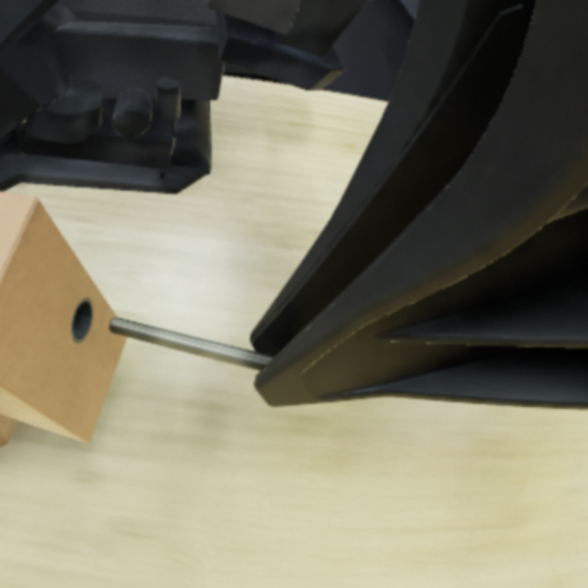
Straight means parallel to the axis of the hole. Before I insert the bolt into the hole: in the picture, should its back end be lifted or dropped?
Lifted
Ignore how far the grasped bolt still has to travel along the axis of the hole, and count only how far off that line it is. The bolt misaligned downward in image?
No
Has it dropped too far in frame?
No
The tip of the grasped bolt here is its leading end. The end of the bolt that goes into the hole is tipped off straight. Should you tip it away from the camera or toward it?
away
